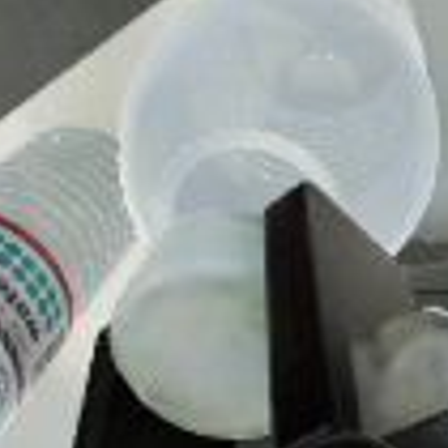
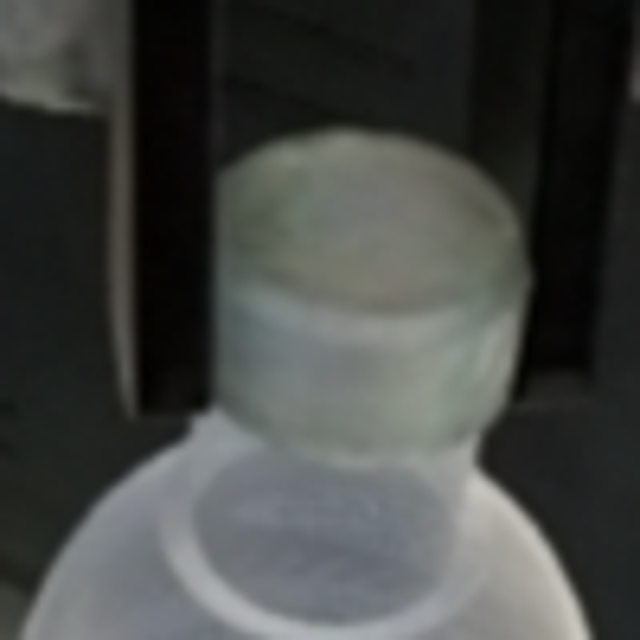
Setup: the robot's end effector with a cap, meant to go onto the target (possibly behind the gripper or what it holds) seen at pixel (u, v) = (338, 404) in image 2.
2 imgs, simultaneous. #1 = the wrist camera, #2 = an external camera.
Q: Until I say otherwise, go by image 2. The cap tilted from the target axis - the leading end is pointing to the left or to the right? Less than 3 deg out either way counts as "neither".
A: neither
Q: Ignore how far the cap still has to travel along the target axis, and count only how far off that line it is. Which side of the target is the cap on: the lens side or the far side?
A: the far side
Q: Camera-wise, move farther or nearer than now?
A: Nearer
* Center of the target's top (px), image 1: (231, 265)
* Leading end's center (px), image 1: (236, 298)
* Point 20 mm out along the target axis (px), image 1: (196, 350)
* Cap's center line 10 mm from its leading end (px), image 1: (221, 341)
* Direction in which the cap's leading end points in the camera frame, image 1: [0.15, -0.48, 0.86]
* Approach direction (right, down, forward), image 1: [0.15, -0.47, 0.87]
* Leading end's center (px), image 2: (352, 352)
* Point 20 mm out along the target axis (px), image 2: (358, 215)
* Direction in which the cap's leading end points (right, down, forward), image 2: [-0.06, 0.72, 0.69]
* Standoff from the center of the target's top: 2.6 mm
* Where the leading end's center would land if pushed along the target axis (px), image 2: (349, 374)
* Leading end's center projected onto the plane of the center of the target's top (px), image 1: (240, 289)
